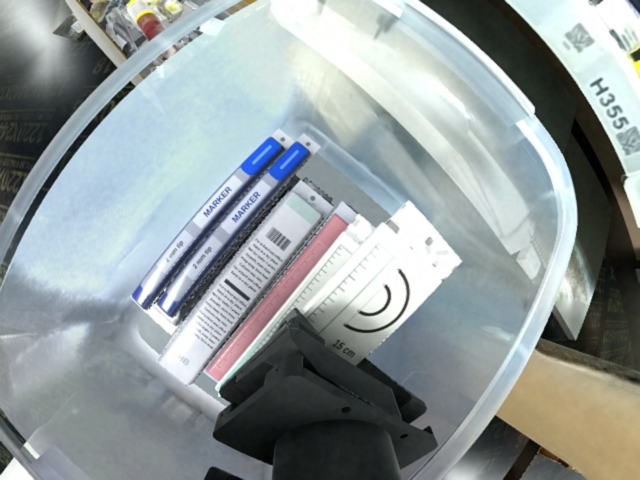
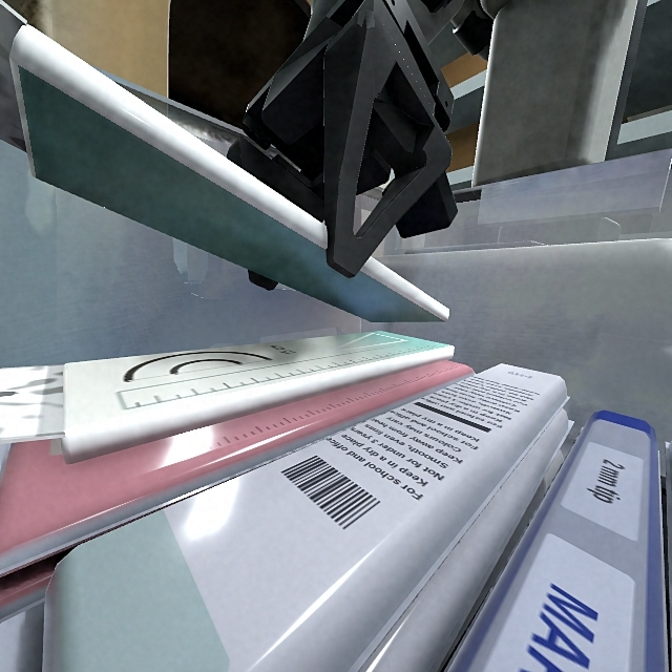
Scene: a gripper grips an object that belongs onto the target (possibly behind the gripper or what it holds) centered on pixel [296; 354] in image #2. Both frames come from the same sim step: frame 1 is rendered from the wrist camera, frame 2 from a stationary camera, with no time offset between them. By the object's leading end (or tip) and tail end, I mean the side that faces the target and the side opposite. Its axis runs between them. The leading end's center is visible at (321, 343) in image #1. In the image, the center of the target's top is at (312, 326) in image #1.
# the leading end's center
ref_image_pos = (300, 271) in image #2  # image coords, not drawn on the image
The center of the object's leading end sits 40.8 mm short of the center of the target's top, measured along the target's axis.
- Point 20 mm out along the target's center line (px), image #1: (315, 331)
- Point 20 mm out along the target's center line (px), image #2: (298, 314)
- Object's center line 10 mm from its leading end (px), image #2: (305, 252)
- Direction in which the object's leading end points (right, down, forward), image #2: [-0.19, 0.97, -0.14]
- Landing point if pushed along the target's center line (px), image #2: (297, 351)
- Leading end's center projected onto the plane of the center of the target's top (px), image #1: (313, 331)
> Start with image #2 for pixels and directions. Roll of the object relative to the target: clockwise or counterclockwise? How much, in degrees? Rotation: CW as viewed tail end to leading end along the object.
0°
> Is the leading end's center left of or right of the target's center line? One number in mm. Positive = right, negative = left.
+0.6
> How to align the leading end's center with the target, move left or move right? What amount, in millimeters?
0.6 mm left
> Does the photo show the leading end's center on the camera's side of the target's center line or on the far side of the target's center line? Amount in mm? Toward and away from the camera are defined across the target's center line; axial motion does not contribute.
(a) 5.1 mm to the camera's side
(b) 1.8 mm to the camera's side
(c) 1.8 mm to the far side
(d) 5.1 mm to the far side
d
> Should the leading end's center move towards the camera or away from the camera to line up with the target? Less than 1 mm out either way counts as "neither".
Towards
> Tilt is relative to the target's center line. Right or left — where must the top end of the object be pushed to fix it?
It must be pushed to the left.
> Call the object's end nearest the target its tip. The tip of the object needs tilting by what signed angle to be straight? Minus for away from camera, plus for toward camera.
-17°
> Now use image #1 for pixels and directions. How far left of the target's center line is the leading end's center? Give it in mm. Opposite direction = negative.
-0.7
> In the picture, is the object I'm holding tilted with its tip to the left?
No
